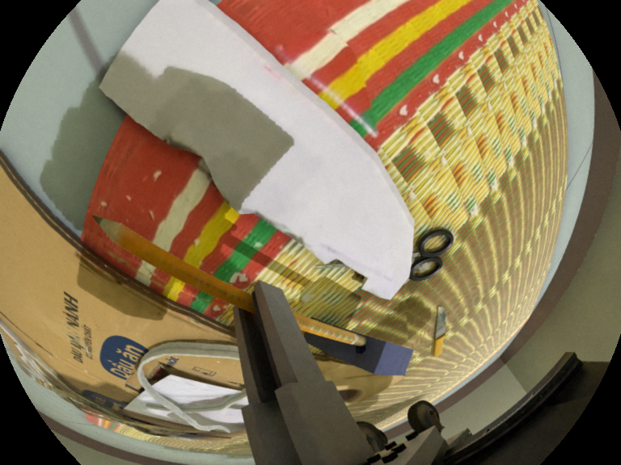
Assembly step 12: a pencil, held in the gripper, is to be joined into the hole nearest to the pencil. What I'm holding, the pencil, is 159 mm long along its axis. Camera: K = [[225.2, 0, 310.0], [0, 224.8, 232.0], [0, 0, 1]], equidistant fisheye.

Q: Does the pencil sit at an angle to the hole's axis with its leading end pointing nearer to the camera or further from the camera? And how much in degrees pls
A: 0°

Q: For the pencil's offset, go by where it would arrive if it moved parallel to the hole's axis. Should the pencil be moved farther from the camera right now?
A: Yes

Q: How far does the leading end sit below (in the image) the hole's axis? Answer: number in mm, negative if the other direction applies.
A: -4.8
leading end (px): (362, 341)
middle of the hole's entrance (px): (360, 348)
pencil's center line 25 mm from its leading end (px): (339, 335)
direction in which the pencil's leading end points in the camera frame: [0.70, 0.49, 0.52]
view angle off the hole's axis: 35°
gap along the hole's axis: 2.7 mm
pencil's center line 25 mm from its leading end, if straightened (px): (339, 334)
